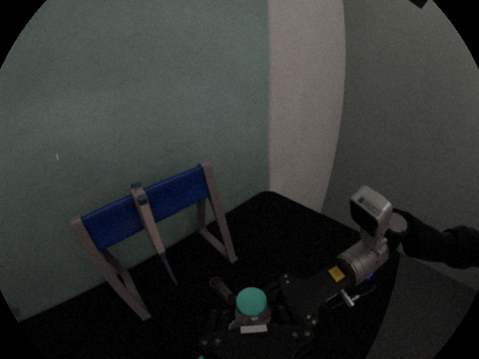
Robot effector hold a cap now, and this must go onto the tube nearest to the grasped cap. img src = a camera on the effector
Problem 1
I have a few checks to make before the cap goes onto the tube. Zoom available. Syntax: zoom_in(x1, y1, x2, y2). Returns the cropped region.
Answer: zoom_in(210, 259, 310, 359)
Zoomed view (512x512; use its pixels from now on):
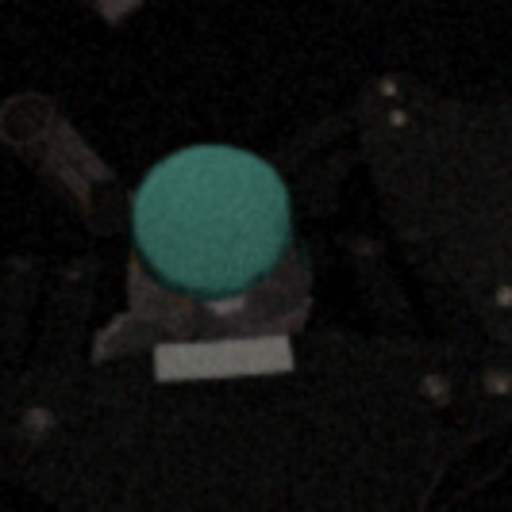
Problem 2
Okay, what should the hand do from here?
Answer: Swing the cap's back end 10 degrees further from the camera, pivoting on its lower end. Move the cap 11 mm to the right and 3 mm nearer to the camera. Then guide it straight on.
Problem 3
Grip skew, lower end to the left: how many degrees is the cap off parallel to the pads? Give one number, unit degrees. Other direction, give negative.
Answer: -1
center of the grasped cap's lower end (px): (210, 228)
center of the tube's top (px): (255, 273)
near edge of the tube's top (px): (247, 327)
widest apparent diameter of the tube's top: 123 px
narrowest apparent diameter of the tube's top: 106 px
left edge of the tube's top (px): (193, 266)
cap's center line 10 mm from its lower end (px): (211, 220)
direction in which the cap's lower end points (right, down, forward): [0.03, 0.76, 0.65]
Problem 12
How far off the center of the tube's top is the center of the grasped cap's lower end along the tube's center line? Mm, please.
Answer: Hard to tell from this far: roughly 15 to 39 mm. A closer look would settle it.
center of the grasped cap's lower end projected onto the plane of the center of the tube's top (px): (207, 257)
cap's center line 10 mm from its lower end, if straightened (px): (211, 212)
